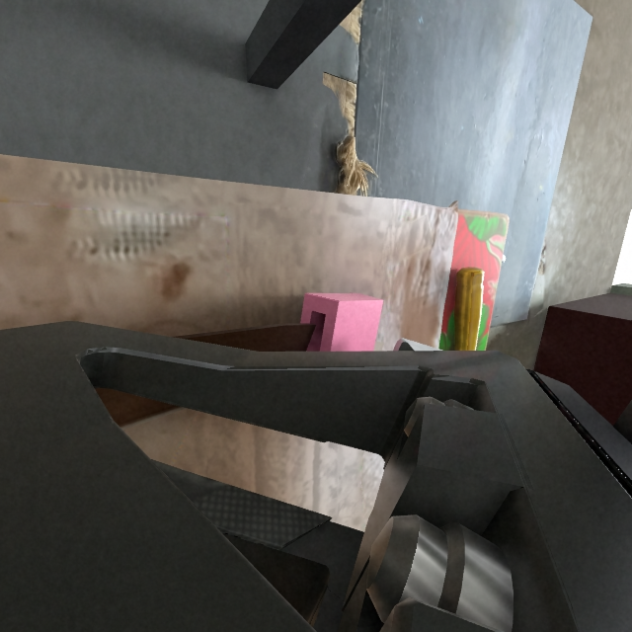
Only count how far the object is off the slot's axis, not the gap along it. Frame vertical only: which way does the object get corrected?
Toward the bottom
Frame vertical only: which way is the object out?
Toward the top
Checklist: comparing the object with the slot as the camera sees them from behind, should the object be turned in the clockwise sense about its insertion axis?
No
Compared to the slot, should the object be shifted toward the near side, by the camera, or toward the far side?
Toward the near side, 2 mm.
